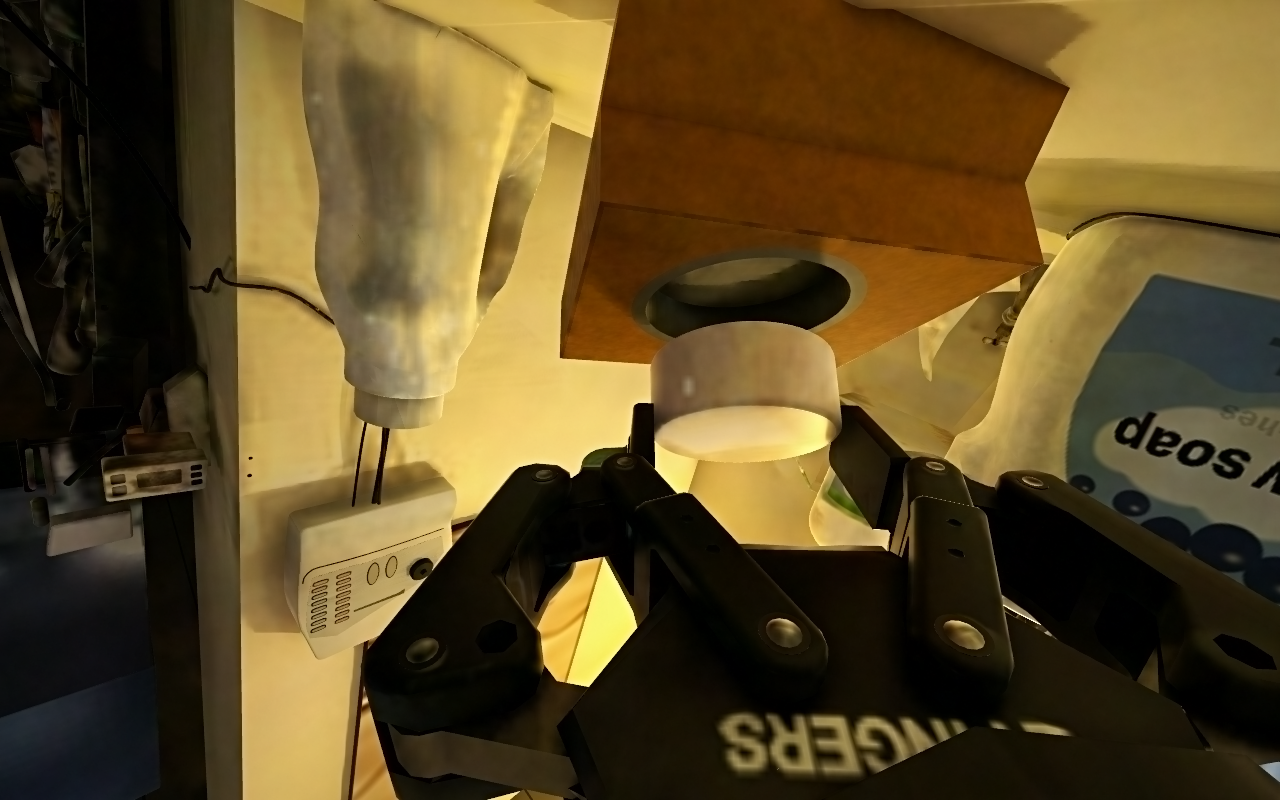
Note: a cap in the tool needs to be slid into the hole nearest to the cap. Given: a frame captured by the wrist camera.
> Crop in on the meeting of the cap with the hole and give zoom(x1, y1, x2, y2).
zoom(550, 190, 970, 610)
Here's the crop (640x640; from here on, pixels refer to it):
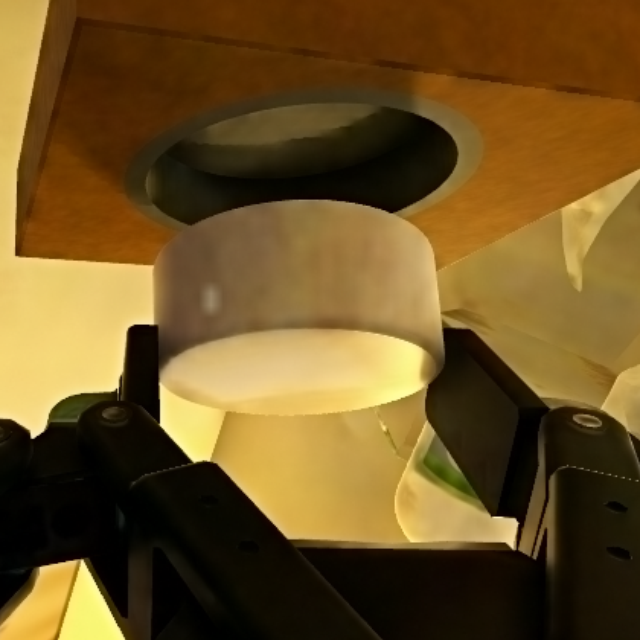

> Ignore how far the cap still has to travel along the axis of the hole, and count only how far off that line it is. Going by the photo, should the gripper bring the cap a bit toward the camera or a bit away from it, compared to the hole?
A bit toward the camera, 12.1 mm.

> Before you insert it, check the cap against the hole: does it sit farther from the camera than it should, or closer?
Farther

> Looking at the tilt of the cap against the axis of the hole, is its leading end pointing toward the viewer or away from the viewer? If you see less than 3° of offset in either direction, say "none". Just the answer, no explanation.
away

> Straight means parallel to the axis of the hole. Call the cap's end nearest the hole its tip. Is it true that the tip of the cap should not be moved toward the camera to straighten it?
No
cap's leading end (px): (288, 268)
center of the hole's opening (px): (296, 182)
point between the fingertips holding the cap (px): (290, 358)
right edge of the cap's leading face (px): (431, 257)
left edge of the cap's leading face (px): (155, 277)
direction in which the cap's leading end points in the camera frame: [0.02, -0.92, 0.39]
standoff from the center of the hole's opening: 15.5 mm
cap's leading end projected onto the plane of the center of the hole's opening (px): (284, 204)
